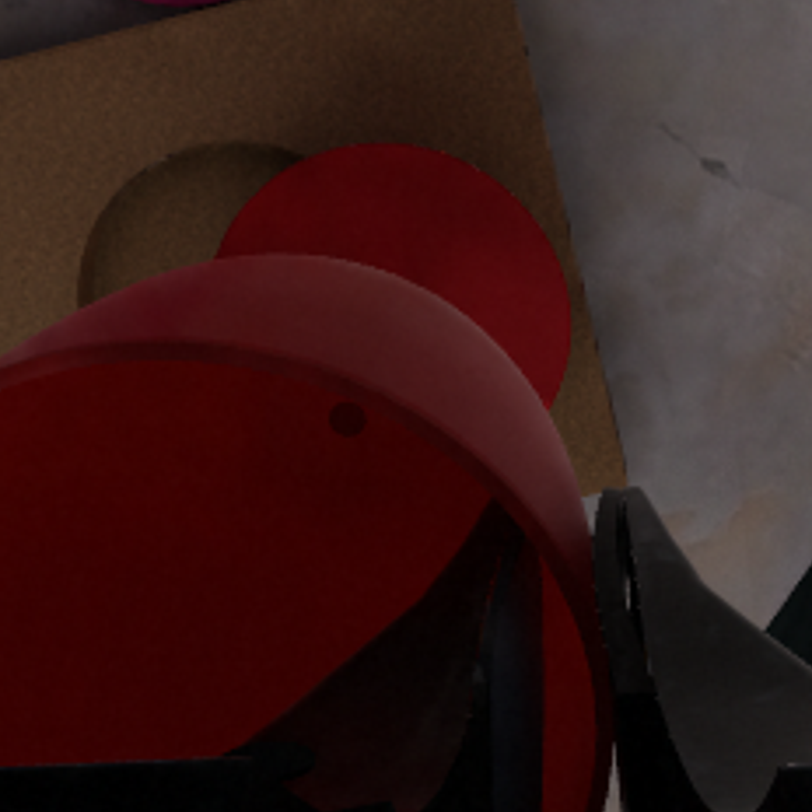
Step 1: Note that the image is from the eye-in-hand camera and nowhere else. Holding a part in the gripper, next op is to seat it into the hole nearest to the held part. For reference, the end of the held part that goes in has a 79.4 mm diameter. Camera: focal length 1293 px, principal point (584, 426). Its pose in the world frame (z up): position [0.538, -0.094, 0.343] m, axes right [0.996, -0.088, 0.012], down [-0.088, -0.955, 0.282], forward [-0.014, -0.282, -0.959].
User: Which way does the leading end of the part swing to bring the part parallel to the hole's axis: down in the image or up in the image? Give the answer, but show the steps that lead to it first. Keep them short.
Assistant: Leading end at (390, 325)
50 mm back along its center line: (358, 393)
If it were straight, that would be at (354, 382)
The difference has a component of 11.6 px down in the image
At about 5.3 px/mm, that's 11.6 / 5.3 = 2.2 mm
Its back end leans asin(2.2 / 50) = 3° that way, so its leading end points up in the image
Final answer: down
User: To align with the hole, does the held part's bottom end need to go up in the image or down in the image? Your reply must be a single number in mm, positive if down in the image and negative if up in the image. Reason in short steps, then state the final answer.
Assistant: Leading end at (390, 325), hole at (246, 312)
Gap along the axis ≈ 32.5 mm
Pushed straight in, it lands at (408, 298)
Its miss has a component of 13.8 px up in the image
Scale that way ≈ 4.05 px/mm
Offset = 13.8 / 4.05 = 3.4 mm
Final answer: 3.4
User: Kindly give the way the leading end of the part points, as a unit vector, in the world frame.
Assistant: [-0.01, 0.04, -1.00]
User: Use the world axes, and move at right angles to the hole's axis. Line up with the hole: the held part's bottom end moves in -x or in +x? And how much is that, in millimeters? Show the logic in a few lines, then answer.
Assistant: Move right ≈ -39.5 mm, along [1.00, -0.09, 0.00]
Move down in the image ≈ 3.4 mm, along [-0.09, -1.00, 0.00]
x: -39.5 × 1.0 + 3.4 × -0.09 = -39.8 mm
Final answer: -x, 39.8 mm
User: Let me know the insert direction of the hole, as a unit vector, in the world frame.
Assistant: [0.00, 0.00, -1.00]
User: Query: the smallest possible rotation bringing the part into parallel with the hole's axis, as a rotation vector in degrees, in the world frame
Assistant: [-3, -1, 0]
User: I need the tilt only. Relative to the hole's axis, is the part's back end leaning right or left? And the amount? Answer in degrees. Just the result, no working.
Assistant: right, 1°
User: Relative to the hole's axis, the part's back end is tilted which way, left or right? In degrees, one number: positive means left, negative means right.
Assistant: -1
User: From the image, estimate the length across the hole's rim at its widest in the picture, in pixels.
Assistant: 345 px
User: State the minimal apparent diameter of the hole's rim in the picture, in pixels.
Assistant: 319 px
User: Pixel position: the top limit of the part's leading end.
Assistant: (381, 141)
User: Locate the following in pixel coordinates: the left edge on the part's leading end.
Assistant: (208, 326)
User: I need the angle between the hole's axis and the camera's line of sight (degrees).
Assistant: 18°
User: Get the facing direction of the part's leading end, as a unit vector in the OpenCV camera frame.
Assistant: [-0.03, -0.32, 0.95]
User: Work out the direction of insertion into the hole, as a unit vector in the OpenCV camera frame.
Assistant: [-0.01, -0.28, 0.96]
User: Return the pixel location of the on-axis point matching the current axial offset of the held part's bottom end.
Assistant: (211, 341)
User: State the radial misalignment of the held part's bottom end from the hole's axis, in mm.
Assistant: 39.6 mm
